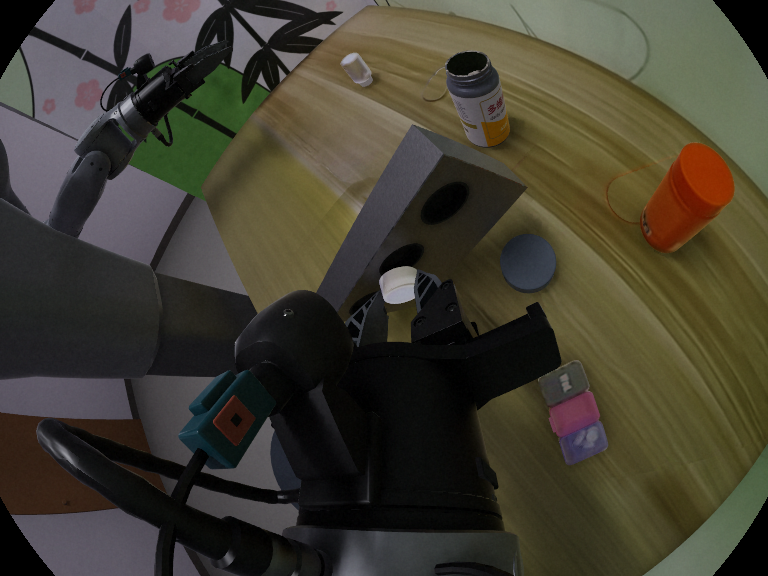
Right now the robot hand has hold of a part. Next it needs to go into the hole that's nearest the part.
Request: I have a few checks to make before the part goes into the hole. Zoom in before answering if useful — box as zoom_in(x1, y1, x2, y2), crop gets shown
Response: zoom_in(350, 210, 450, 310)
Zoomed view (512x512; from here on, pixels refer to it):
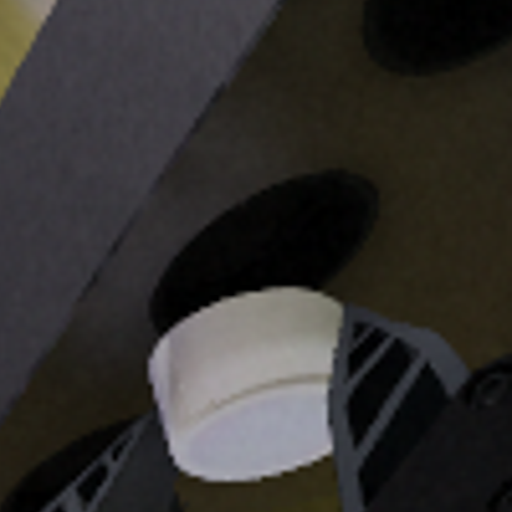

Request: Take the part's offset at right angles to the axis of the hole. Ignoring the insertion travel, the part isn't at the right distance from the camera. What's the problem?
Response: It's too far from the camera.

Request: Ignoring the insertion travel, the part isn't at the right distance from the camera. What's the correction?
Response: Bring it closer to the camera.

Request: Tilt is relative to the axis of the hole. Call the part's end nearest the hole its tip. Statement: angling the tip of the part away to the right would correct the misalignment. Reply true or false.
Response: false

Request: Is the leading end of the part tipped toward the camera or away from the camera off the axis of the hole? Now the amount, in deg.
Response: 5° away

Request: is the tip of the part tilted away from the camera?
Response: yes
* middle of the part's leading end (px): x=247, y=343
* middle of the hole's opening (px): x=267, y=260
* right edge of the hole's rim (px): x=366, y=199
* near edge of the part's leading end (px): x=219, y=297
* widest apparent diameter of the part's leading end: 203 px
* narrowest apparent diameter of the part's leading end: 97 px
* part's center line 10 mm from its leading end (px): x=266, y=406
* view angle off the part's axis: 61°
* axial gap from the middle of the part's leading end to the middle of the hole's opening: 5 mm
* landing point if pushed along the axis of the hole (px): x=229, y=313
